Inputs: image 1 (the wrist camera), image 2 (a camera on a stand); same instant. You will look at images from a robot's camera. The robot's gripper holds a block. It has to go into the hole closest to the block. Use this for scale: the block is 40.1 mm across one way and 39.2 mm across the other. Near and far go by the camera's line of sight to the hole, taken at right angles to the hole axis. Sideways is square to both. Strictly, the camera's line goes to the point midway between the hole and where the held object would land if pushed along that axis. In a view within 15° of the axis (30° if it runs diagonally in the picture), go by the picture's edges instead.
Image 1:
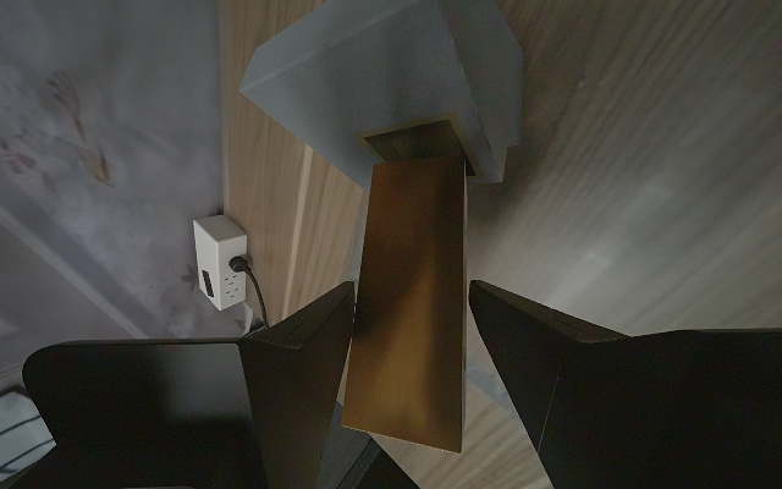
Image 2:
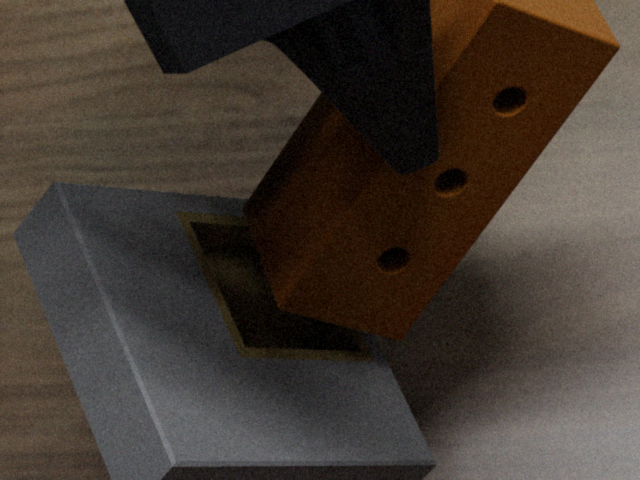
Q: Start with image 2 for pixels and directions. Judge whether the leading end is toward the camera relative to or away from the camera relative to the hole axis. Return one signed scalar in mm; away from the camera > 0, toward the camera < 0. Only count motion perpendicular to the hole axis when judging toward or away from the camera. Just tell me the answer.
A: 6.8
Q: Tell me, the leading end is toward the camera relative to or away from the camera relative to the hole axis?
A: away
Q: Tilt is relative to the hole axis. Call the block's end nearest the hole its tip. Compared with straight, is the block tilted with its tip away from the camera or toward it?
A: It's tilted with its tip toward the camera.
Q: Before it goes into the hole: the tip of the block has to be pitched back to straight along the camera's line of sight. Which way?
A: Away from the lens
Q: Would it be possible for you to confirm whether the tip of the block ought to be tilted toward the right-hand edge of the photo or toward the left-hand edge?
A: It ought to be tilted toward the left-hand edge.
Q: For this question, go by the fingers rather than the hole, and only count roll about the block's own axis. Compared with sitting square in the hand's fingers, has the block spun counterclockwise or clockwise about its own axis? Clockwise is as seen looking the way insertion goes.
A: counterclockwise
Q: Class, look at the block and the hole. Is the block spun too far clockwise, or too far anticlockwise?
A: clockwise
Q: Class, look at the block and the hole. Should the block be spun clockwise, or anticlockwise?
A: anticlockwise
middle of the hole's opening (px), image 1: x=421, y=157
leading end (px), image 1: x=424, y=182
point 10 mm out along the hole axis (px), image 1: x=417, y=176
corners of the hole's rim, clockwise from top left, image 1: x=363, y=137, x=448, y=118, x=476, y=175, x=404, y=181
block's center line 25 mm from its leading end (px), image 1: x=421, y=229
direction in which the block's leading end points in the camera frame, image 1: [0.09, -0.96, 0.28]
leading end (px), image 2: x=320, y=275
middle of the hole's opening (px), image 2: x=275, y=286
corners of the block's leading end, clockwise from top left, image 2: x=240, y=209, x=359, y=243, x=400, y=342, x=277, y=309
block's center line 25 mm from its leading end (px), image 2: x=368, y=207
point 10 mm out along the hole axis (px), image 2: x=296, y=264
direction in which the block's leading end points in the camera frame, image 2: [-0.51, 0.72, 0.48]
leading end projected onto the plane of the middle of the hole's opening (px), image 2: x=304, y=292
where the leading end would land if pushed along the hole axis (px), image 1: x=427, y=168
